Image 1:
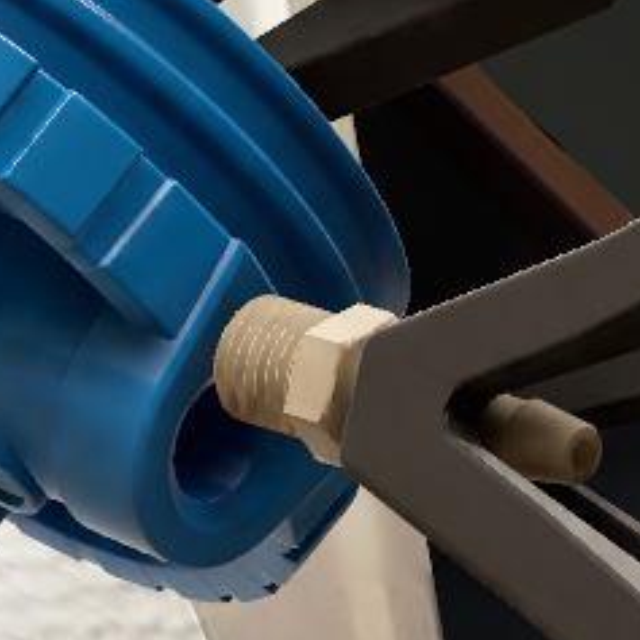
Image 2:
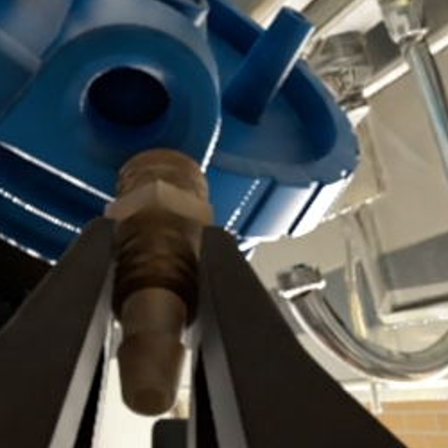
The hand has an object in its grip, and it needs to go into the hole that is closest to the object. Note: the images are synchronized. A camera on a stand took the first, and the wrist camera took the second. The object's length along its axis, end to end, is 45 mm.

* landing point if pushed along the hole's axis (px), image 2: (162,174)
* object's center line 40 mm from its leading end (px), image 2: (150,372)
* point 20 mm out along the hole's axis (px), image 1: (371,501)
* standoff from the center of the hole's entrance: 3.6 mm
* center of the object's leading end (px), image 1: (254,356)

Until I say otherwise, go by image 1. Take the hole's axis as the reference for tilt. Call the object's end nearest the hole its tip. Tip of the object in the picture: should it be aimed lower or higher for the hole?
higher

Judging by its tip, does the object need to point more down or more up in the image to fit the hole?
up
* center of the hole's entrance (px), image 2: (125,114)
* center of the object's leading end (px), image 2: (162,185)
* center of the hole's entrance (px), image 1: (233,444)
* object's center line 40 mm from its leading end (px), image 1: (549,445)
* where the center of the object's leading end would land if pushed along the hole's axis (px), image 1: (229,347)
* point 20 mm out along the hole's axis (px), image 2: (115,178)

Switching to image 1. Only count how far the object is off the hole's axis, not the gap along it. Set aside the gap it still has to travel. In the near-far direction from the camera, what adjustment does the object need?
Move it farther from the camera.

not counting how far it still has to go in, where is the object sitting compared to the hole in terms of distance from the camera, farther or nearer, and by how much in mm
nearer, 6.5 mm
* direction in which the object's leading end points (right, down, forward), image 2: [0.03, -0.35, 0.93]

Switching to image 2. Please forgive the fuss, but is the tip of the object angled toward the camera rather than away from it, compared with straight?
Yes

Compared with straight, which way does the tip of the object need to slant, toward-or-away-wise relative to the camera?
Away from the camera
